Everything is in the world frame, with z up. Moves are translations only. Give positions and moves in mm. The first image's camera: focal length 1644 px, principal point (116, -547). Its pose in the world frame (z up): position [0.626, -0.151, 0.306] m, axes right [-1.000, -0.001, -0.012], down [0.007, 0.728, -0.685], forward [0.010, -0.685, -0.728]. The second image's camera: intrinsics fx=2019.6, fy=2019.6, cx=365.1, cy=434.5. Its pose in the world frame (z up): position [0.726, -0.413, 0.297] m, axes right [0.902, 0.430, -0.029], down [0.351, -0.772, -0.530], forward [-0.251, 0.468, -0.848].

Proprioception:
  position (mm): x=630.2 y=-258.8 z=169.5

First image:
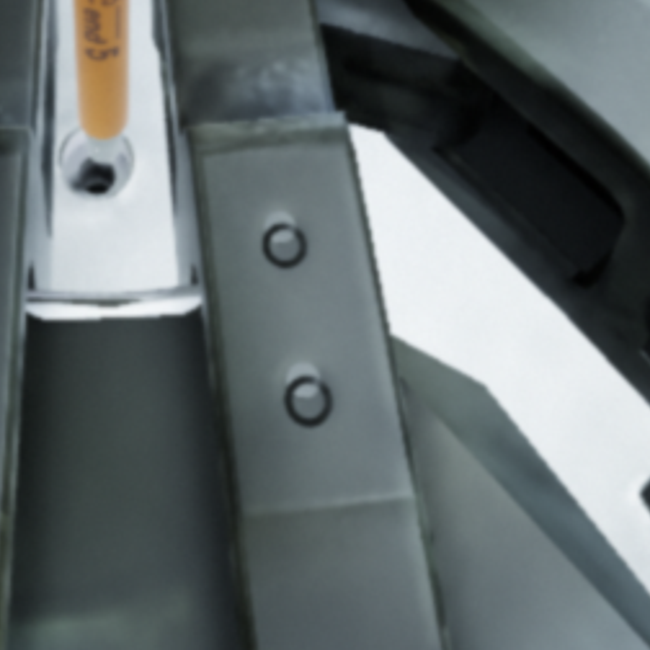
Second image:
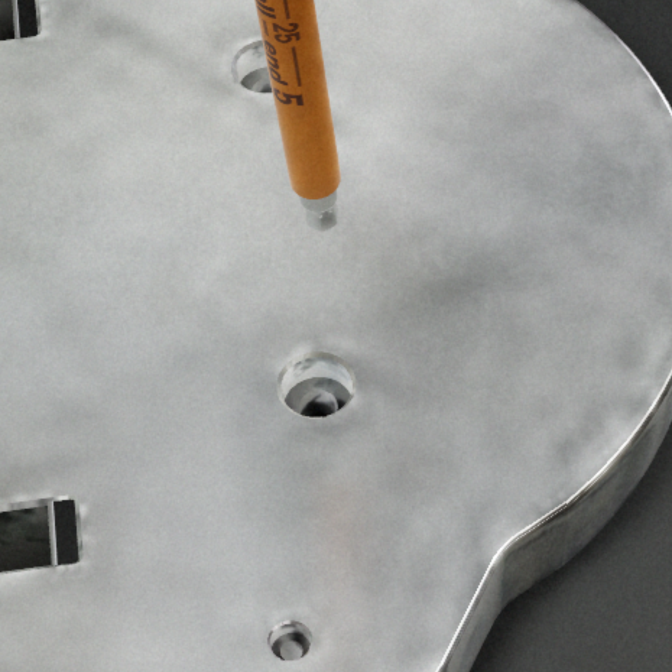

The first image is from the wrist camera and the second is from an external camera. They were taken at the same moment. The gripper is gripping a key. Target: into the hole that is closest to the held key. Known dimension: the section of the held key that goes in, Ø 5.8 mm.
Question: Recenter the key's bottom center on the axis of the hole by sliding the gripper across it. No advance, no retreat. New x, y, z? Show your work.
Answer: Now at x=630.2 y=-258.8 z=169.5
Move by x=2.0 y=-9.8 z=0.0
x: 630.2 + 2.0 = 632.2
y: -258.8 - 9.8 = -268.6
z: 169.5 + 0.0 = 169.5
Answer: x=632.2 y=-268.6 z=169.5
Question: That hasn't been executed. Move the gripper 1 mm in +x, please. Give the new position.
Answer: x=631.2 y=-258.8 z=169.5
